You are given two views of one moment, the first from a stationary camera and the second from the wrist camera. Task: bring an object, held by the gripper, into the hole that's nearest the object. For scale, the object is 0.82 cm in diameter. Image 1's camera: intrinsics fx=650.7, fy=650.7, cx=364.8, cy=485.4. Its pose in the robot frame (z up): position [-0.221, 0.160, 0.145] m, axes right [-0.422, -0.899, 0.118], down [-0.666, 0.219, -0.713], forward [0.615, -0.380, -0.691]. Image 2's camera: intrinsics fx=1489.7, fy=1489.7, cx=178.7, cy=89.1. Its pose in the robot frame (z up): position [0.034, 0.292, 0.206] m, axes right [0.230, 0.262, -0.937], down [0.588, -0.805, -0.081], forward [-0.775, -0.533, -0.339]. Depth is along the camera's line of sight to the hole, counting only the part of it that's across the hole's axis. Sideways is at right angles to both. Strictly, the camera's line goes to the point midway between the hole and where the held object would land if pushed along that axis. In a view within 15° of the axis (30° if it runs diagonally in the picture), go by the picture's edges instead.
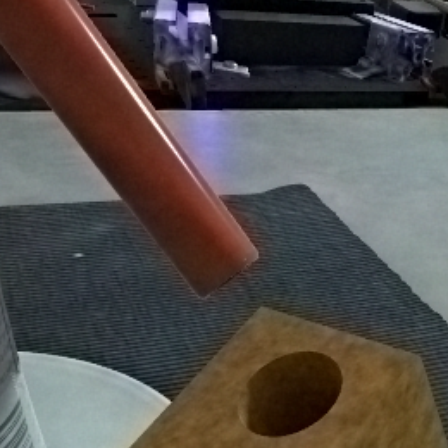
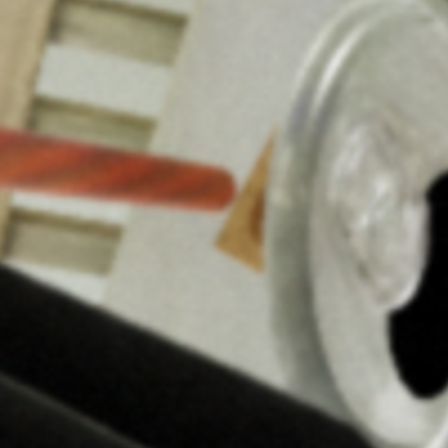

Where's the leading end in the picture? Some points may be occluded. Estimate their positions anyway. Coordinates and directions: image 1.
(231, 278)
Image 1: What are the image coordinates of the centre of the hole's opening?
(289, 392)
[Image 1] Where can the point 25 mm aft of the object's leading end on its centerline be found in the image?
(65, 58)
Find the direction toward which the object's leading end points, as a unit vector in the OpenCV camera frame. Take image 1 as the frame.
[0.57, 0.75, 0.32]
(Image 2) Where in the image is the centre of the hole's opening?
(276, 210)
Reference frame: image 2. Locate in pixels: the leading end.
(215, 189)
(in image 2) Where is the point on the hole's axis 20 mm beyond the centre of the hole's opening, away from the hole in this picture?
(196, 167)
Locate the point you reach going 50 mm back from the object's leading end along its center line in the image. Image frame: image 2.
(85, 170)
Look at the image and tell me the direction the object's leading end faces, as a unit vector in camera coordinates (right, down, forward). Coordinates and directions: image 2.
[0.40, 0.12, 0.91]
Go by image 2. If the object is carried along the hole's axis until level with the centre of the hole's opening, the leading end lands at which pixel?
(278, 223)
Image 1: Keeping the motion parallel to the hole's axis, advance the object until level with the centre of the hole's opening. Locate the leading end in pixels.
(285, 376)
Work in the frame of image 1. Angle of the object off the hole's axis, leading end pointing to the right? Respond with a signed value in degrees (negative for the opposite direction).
8
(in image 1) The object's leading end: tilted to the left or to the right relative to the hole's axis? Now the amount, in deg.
right, 8 degrees
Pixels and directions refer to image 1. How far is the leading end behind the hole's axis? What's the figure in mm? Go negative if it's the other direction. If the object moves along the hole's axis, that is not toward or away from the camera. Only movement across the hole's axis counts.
3.0
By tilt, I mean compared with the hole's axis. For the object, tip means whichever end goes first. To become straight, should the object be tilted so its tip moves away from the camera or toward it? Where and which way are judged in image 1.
It should be tilted so its tip moves away from the camera.
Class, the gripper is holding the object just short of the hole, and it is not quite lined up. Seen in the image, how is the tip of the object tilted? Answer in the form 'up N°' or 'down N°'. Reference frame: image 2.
up 7°
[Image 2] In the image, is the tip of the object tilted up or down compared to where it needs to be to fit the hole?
up
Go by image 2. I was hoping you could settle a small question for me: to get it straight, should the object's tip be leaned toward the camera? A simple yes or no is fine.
Yes
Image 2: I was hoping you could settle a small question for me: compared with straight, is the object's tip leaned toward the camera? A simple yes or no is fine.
No
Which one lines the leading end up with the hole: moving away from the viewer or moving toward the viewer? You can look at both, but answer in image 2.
away
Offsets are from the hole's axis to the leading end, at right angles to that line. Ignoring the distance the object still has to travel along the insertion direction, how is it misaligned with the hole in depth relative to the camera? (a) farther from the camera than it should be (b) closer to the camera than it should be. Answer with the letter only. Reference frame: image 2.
b
